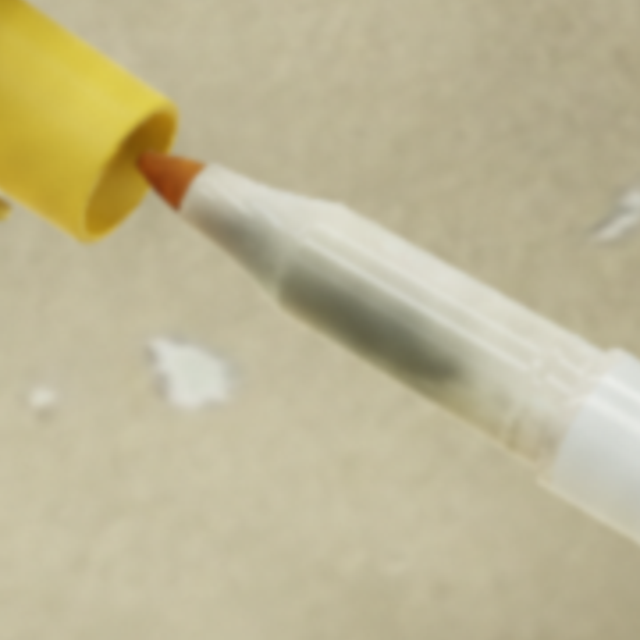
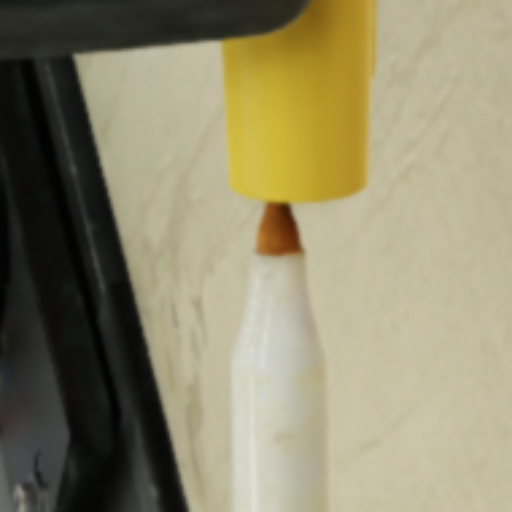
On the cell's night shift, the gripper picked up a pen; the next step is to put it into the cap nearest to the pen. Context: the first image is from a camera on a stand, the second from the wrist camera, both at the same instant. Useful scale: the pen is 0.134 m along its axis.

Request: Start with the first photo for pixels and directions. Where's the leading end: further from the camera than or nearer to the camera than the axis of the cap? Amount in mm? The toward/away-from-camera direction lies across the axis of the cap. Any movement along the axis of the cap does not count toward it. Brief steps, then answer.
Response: The first photo: leading end at [139, 158], cap at [128, 173]
The second photo: leading end at [278, 192], cap at [298, 184]
Let g be the gap along the axis, d the offset away from the first photo's camera, and s the offset downward in the first photo
s ≈ -1.2 mm
In the first photo it looks 0.0 mm out along the axis: 0.95 g + 0.32 d = 0.0
In the second photo it looks -1.6 mm across the axis (right is positive): 0.93 d + 0.36 s = -1.6
Solving: g = 0.4 mm, d = -1.3 mm
So: nearer, 1.3 mm
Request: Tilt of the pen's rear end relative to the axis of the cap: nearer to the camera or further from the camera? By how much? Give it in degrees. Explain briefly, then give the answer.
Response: If it were straight, the pen would be seen about 72° from end-on
It's seen about 72° from end-on
Its rear end leans 72 - 72 = 0°
So: 0°
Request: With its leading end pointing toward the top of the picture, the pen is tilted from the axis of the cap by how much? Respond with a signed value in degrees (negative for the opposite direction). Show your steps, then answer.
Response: Leading end at [139, 158]
30 mm back along its center line: [530, 386]
If it were straight, that would be at [514, 409]
The difference has a component of 26.9 px toward the top of the picture
At about 15.87 px/mm, that's 26.9 / 15.87 = 1.7 mm
Its rear end leans asin(1.7 / 30) = 3° that way, so its leading end points toward the bottom of the picture
So: -3
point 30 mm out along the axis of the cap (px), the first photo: [503, 424]
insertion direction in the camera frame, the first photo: [-0.79, -0.53, 0.31]
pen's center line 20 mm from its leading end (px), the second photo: [281, 434]
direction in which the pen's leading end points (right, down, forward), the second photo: [-0.01, -0.90, -0.43]
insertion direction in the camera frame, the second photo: [-0.02, -0.88, -0.48]
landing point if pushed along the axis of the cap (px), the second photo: [277, 187]
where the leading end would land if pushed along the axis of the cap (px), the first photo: [134, 154]
